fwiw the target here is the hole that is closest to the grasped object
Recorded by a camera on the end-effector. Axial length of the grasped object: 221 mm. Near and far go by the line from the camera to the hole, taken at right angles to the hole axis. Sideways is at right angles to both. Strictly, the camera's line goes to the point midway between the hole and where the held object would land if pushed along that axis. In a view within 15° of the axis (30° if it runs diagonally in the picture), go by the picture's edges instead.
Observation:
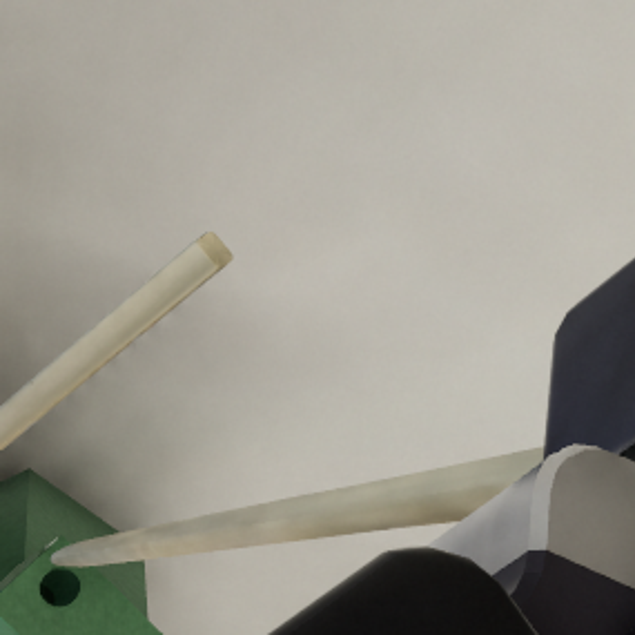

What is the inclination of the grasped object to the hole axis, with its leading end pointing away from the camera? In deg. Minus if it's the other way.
3

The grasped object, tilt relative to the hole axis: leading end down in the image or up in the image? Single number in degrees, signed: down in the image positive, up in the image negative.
-6
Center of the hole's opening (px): x=60, y=587
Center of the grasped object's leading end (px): x=56, y=558
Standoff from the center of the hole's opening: 0.2 mm
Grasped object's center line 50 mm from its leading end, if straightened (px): x=140, y=506
